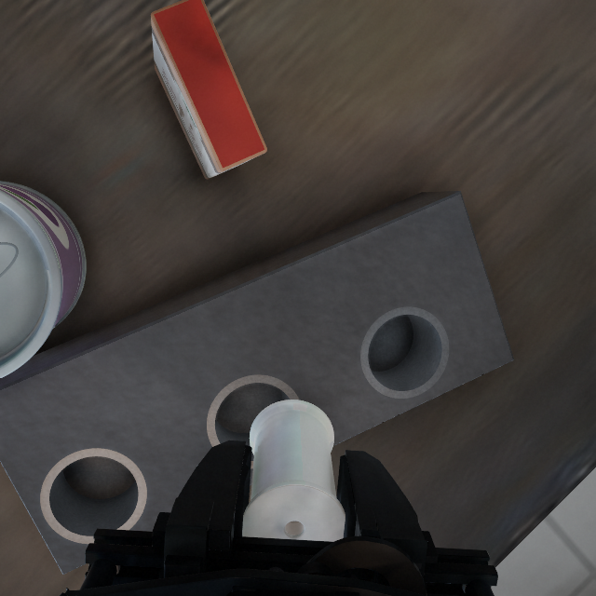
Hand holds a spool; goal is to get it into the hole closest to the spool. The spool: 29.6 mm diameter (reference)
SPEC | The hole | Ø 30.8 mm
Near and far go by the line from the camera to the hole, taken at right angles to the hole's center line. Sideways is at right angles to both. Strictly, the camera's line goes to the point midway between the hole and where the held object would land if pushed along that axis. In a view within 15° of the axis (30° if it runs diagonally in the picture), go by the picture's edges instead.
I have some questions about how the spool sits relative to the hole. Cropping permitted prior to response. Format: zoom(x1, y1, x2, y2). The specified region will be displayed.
zoom(180, 310, 410, 540)
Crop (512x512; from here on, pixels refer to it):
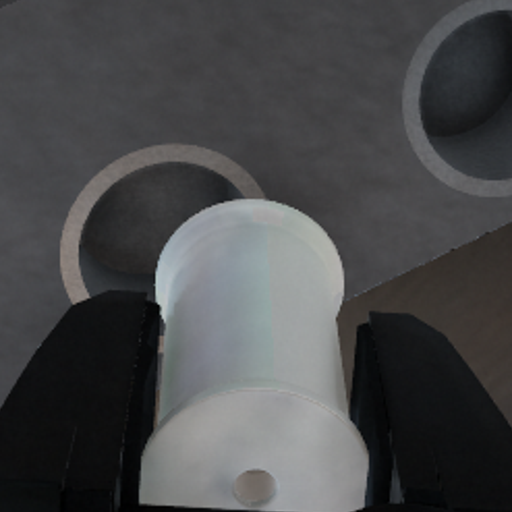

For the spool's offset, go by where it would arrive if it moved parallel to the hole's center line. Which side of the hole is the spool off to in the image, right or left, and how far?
Right, 9.4 mm

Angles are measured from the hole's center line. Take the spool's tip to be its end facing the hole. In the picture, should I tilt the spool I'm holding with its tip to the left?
Yes

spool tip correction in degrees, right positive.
-14

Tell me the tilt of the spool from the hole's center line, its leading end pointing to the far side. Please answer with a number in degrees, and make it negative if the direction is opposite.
-5

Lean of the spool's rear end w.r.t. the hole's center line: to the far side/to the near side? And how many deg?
5° to the far side

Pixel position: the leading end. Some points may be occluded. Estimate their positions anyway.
(249, 281)

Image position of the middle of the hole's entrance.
(169, 249)

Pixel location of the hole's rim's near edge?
(132, 171)

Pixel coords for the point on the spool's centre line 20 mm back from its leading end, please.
(251, 356)

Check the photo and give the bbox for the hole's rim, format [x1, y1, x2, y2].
[78, 162, 258, 335]

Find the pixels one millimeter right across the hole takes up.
6.0

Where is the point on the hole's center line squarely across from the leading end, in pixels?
(187, 291)
